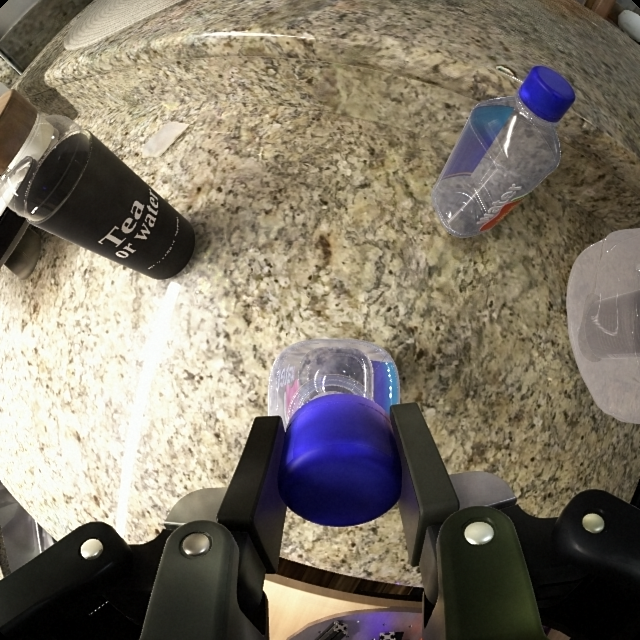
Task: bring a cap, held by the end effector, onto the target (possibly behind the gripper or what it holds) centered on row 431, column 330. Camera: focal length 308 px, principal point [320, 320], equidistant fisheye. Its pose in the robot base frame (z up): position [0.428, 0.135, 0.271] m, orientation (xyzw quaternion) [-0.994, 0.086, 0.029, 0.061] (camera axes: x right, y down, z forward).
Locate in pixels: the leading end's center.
[340, 439]
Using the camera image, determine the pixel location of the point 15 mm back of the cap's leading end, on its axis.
[341, 476]
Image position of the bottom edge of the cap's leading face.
[339, 476]
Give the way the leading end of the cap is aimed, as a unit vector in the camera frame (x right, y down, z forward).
[0.03, -0.28, 0.96]
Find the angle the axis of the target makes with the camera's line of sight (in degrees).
14
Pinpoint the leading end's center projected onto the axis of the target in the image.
[329, 438]
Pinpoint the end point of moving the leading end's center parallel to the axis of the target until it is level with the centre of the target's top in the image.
[340, 432]
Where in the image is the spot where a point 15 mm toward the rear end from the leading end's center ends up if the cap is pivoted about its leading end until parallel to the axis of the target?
[339, 455]
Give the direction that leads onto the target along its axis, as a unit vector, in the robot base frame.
[0.00, 0.00, -1.00]
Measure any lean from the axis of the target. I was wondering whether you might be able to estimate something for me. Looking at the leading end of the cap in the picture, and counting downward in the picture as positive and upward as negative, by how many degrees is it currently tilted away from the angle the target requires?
-23°
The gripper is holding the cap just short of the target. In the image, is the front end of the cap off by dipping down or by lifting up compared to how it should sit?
up
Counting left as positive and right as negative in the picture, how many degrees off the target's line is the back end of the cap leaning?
-2°
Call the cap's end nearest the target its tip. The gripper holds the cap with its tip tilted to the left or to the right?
The tip is tilted to the left.
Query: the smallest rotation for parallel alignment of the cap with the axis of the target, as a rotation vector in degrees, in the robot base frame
[-23, 2, 0]
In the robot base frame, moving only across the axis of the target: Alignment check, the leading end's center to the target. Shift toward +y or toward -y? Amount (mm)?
0.8 mm +y
